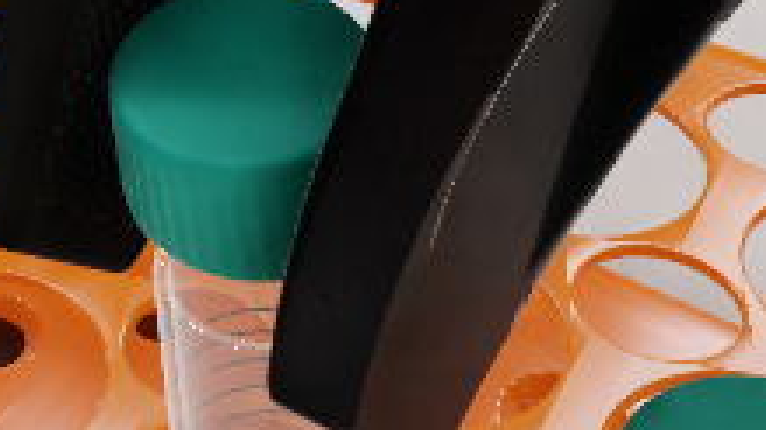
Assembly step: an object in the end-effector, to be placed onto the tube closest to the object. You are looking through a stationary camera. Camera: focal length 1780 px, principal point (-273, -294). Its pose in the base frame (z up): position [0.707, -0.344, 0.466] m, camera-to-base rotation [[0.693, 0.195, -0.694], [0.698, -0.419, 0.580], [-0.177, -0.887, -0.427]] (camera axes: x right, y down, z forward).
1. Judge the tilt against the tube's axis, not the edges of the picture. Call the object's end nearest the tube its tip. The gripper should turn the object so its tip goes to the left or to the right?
So the tip goes to the left.
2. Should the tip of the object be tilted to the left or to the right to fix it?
The tip should be tilted to the left.
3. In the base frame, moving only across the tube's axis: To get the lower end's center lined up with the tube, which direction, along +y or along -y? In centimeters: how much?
-y, 0.58 cm
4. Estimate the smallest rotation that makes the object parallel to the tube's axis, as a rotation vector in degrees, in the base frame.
[-10, 0, 0]
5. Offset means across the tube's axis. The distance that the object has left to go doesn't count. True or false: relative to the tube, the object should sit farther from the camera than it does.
False
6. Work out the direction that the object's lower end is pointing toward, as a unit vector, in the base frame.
[0.00, 0.17, -0.99]
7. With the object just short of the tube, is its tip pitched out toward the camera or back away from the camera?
Back away from the camera
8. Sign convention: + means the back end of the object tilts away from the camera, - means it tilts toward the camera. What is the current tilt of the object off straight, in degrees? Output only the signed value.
-8
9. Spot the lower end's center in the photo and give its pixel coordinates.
(261, 170)
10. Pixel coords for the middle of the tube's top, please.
(264, 270)
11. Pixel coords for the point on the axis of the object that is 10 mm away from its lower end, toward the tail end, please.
(242, 81)
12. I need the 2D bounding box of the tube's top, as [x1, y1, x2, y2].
[153, 195, 378, 353]
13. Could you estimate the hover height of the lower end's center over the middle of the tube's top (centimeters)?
0.39 cm
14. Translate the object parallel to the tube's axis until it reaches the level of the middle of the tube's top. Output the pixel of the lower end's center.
(263, 208)
